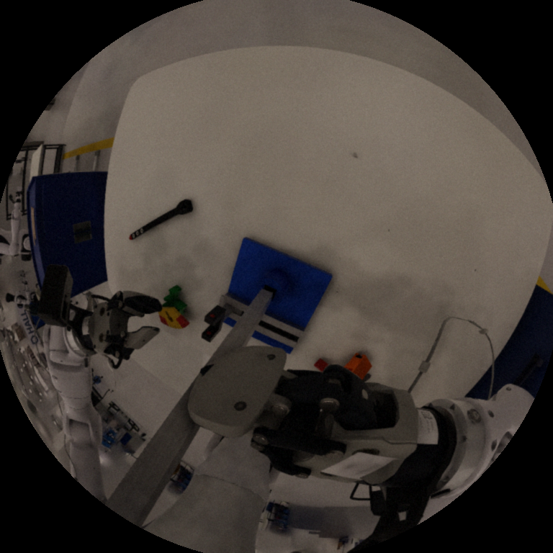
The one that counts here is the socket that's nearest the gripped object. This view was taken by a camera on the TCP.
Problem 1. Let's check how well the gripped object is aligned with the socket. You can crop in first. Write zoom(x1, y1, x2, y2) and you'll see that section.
zoom(210, 250, 310, 350)
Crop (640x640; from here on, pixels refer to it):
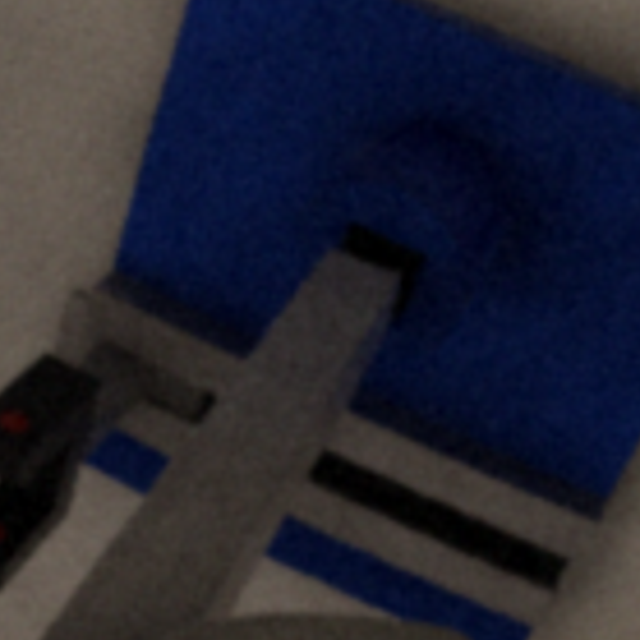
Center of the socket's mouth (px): (374, 274)
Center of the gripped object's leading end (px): (356, 293)
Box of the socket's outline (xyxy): [325, 223, 425, 323]
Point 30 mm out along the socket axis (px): (322, 345)
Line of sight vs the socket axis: 29°
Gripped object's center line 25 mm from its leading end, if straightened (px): (310, 356)
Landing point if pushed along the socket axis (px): (372, 272)
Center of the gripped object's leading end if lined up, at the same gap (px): (358, 295)
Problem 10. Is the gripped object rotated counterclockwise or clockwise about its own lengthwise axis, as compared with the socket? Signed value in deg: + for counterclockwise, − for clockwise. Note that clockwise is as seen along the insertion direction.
5
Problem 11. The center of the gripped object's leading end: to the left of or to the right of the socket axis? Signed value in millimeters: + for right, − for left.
-0.4
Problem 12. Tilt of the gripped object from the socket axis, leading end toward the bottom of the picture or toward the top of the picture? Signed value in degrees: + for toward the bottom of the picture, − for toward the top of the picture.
0
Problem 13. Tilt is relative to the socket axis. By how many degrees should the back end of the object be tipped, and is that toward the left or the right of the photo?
2°, toward the left.
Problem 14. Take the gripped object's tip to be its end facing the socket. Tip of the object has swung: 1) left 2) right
1
